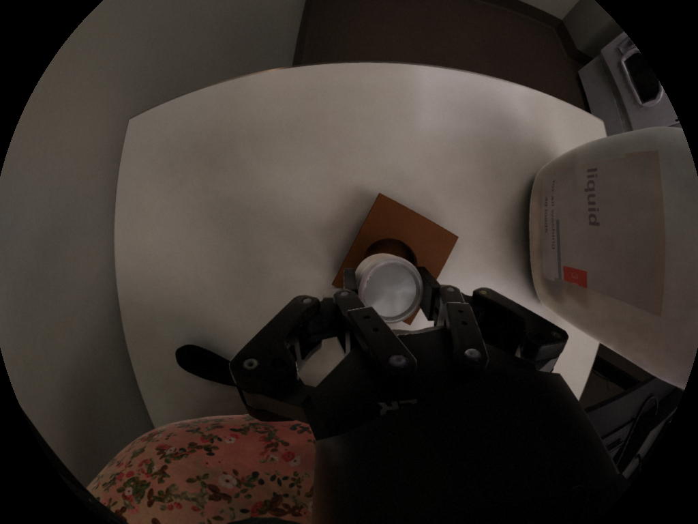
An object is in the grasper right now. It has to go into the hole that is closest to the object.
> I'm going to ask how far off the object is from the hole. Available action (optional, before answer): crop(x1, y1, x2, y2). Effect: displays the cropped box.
crop(310, 200, 450, 340)
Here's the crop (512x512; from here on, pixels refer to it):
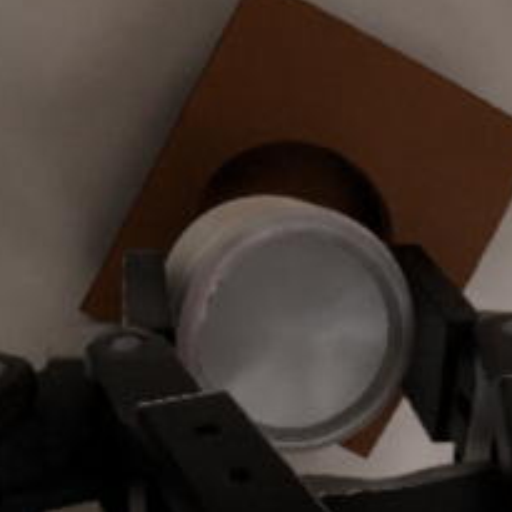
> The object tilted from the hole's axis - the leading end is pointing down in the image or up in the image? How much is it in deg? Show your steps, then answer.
Leading end at (267, 309)
20 mm back along its center line: (284, 332)
If it were straight, that would be at (272, 331)
The difference has a component of 1.0 px down in the image
At about 5.63 px/mm, that's 1.0 / 5.63 = 0.2 mm
Its tail end leans asin(0.2 / 20) = 1° that way, so its leading end points up in the image
So: up, 1 degree
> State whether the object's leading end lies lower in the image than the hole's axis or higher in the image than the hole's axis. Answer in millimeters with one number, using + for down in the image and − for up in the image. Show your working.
Leading end at (267, 309), hole at (290, 246)
Gap along the axis ≈ 23.4 mm
Pushed straight in, it lands at (261, 289)
Its miss has a component of 43.5 px down in the image
Scale that way ≈ 4.51 px/mm
Offset = 43.5 / 4.51 = 9.6 mm
So: 9.6
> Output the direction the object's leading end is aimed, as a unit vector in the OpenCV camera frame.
[-0.02, -0.11, 0.99]
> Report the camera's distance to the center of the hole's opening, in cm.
19.9 cm
